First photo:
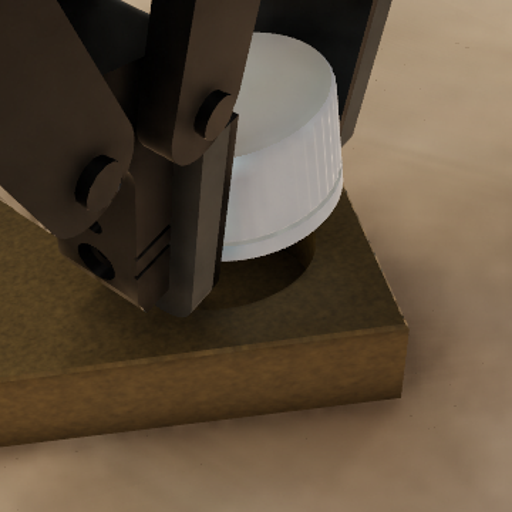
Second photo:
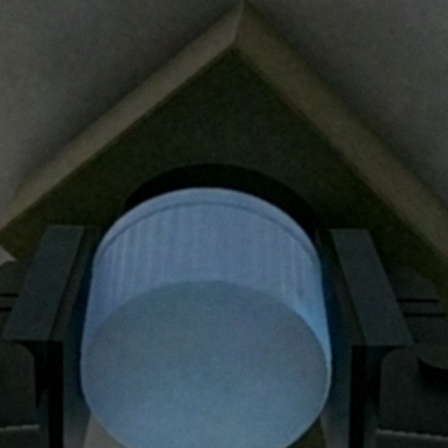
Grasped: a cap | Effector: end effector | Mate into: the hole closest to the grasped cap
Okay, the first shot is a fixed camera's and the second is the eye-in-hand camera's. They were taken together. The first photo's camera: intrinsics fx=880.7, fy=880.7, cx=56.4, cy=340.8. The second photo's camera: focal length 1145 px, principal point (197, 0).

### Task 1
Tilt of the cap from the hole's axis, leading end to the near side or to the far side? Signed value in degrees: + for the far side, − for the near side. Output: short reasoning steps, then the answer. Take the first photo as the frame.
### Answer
If it were straight, the cap would be seen about 56° from end-on
It's seen about 50° from end-on
Its rear end leans 56 - 50 = 6° to the near side, so its leading end points to the far side
So: 6
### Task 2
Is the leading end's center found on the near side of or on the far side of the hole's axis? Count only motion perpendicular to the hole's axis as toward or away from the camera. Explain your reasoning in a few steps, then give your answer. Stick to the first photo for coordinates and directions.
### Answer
The first photo: leading end at (237, 190), hole at (212, 244)
The second photo: leading end at (206, 284), hole at (221, 260)
Let g be the gap along the axis, d the offset away from the first photo's camera, and s the offset to the right in the first photo
s ≈ 4.3 mm
In the first photo it looks 7.9 mm out along the axis: 0.8 g + 0.6 d - 0.01 s = 7.9
In the second photo it looks -1.2 mm across the axis (right is positive): -0.67 d - 0.74 s = -1.2
Solving: g = 12.1 mm, d = -3.0 mm
So: near side
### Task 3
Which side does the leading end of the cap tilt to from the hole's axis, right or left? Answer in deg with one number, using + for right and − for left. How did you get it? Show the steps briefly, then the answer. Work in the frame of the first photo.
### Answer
Leading end at (237, 190)
10 mm back along its center line: (228, 137)
If it were straight, that would be at (234, 131)
The difference has a component of 6.2 px left
At about 7.09 px/mm, that's 6.2 / 7.09 = 0.9 mm
Its rear end leans asin(0.9 / 10) = 5° that way, so its leading end points right
So: 5
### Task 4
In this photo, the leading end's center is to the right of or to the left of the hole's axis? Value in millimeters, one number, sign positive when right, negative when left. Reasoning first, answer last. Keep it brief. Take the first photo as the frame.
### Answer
Leading end at (237, 190), hole at (212, 244)
Gap along the axis ≈ 12.1 mm
Pushed straight in, it lands at (240, 253)
Its miss has a component of 26.9 px right
Scale that way ≈ 6.26 px/mm
Offset = 26.9 / 6.26 = 4.3 mm
So: 4.3
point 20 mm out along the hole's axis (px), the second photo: (199, 356)
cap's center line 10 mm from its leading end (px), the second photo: (205, 335)
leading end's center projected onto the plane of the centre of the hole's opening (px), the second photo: (219, 230)
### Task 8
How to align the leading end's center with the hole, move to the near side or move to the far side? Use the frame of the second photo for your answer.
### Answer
far side
